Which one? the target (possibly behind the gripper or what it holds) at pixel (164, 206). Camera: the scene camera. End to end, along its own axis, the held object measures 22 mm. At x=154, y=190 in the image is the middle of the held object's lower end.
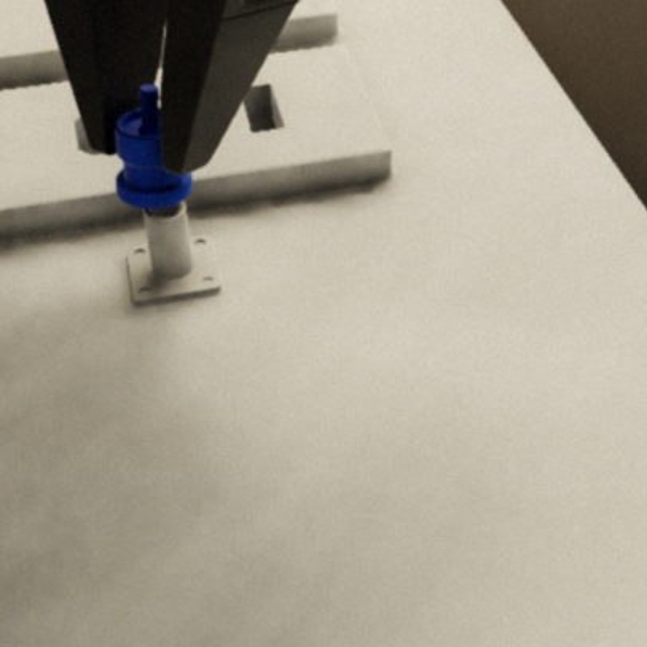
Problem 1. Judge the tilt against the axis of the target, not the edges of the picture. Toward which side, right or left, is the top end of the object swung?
right

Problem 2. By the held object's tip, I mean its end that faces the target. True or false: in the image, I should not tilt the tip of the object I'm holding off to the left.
True

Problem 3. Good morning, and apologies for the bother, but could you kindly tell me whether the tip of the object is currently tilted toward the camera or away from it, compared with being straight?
Toward

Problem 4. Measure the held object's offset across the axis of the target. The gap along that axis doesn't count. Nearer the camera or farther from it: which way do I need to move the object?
Nearer the camera.

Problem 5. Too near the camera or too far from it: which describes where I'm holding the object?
Too far from it.
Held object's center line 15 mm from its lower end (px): x=150, y=121
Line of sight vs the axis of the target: 54°
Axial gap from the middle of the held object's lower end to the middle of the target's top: 3 mm
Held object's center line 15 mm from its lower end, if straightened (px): x=145, y=126
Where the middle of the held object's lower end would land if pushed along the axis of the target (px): x=156, y=204
